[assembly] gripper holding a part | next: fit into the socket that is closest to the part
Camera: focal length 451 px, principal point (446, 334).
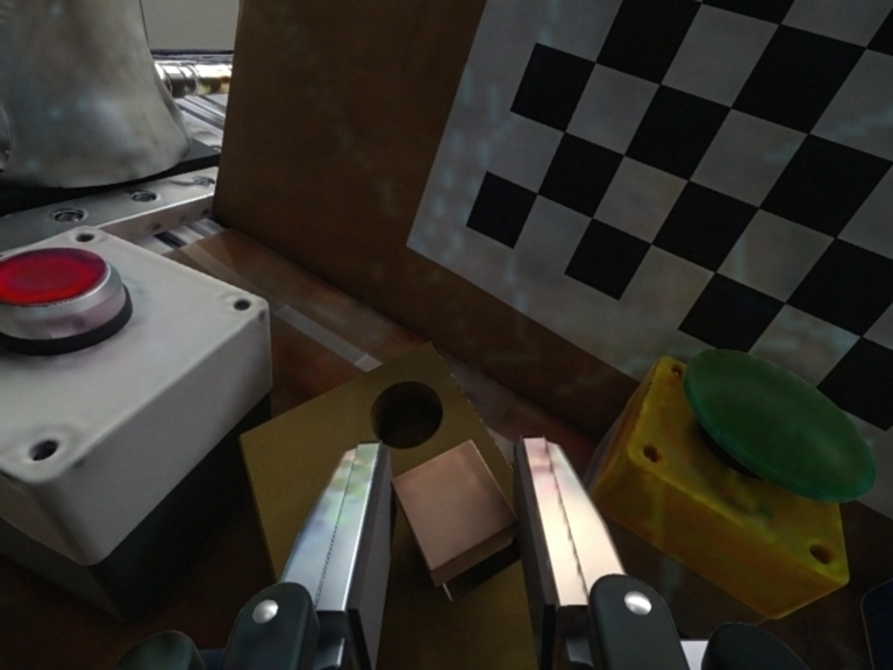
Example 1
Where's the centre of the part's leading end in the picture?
(454, 524)
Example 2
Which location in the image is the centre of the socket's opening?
(469, 533)
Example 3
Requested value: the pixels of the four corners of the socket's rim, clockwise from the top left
(411, 515), (484, 473), (531, 551), (451, 602)
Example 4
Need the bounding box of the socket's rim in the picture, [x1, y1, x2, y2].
[411, 473, 531, 602]
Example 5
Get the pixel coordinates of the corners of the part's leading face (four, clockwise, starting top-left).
(400, 507), (471, 469), (512, 543), (436, 588)
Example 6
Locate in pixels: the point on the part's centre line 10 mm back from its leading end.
(453, 513)
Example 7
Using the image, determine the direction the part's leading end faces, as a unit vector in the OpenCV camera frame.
[0.04, 0.59, 0.81]
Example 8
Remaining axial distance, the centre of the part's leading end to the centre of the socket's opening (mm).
Can't tell exactly when looking along the axis: about 0 to 12 mm. A side view would help.
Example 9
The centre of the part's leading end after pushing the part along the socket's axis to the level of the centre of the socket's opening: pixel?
(456, 529)
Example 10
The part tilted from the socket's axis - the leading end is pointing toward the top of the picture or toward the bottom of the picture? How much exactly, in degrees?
0 degrees
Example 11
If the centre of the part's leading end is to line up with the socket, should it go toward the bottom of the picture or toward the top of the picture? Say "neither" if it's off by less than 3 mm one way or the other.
neither
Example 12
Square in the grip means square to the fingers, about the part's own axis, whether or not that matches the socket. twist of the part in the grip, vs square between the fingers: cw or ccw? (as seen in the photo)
ccw
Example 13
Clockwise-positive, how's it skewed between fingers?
-26°
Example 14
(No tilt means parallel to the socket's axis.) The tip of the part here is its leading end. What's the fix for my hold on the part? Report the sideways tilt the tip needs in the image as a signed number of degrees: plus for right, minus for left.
4°
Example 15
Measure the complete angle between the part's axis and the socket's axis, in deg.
4
